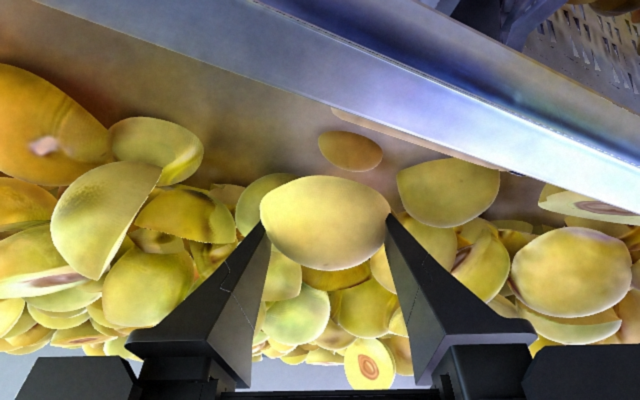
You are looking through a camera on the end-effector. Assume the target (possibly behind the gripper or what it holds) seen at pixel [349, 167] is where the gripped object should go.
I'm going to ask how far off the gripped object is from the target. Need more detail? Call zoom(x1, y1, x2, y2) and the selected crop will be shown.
zoom(240, 100, 470, 330)
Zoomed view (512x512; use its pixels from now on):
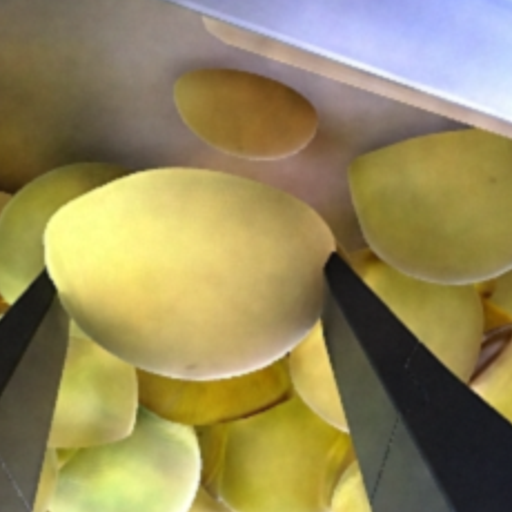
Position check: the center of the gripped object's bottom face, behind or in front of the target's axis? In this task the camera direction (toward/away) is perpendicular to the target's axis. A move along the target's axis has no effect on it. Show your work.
Leading end at (192, 253), target at (242, 149)
Gap along the axis ≈ 30.2 mm
Pushed straight on, it lands at (202, 141)
Its miss has a component of 5.5 px toward the viewer
Scale that way ≈ 1.9 px/mm
Offset = 5.5 / 1.9 = 2.9 mm
Answer: in front
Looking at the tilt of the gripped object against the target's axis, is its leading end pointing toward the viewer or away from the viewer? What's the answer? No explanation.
away
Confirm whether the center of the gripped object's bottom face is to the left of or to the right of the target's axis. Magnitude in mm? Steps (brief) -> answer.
Leading end at (192, 253), target at (242, 149)
Gap along the axis ≈ 30.2 mm
Pushed straight on, it lands at (202, 141)
Its miss has a component of 40.7 px to the left
Scale that way ≈ 3.94 px/mm
Offset = 40.7 / 3.94 = 10.3 mm
Answer: left, 10.3 mm
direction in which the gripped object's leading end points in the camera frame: [-0.04, -0.82, 0.57]
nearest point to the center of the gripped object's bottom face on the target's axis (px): (235, 260)
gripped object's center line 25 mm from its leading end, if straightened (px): (182, 358)
